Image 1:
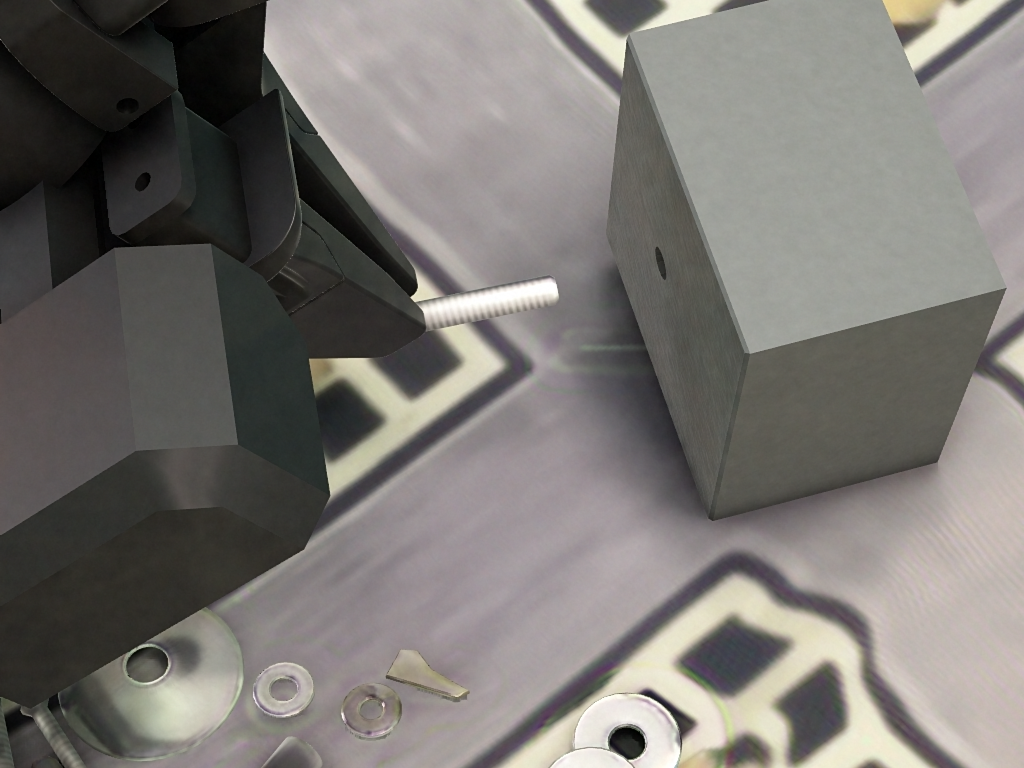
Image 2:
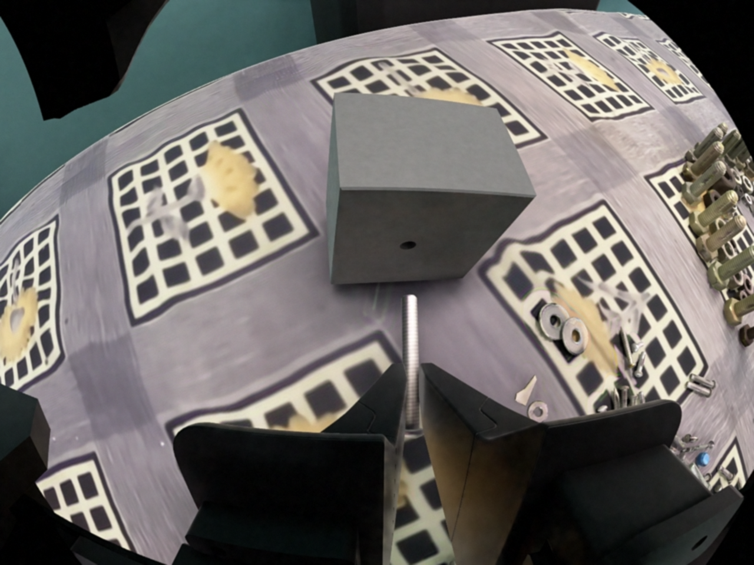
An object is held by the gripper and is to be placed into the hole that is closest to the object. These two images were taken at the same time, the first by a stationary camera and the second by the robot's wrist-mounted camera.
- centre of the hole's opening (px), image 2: [407, 245]
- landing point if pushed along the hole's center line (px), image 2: [401, 249]
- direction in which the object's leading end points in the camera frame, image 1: [0.98, -0.20, 0.02]
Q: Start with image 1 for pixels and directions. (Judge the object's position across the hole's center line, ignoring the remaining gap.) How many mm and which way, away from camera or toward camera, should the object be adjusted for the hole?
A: 3.6 mm toward the camera.
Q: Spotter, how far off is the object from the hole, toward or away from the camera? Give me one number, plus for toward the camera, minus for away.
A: -3.6 mm
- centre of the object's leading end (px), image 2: [409, 296]
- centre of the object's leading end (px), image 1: [556, 288]
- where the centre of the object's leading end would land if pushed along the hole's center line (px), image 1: [656, 263]
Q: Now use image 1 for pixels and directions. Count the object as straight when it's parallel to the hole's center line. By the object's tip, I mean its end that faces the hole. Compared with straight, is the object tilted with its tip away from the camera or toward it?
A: It's tilted with its tip toward the camera.
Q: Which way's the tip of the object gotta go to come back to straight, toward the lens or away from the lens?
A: Away
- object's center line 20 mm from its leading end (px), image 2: [410, 353]
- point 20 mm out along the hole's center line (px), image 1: [552, 290]
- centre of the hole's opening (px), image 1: [660, 263]
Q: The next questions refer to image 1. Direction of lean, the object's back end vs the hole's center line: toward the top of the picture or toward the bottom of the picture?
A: up
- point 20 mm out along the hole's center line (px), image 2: [416, 296]
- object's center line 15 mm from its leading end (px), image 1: [473, 305]
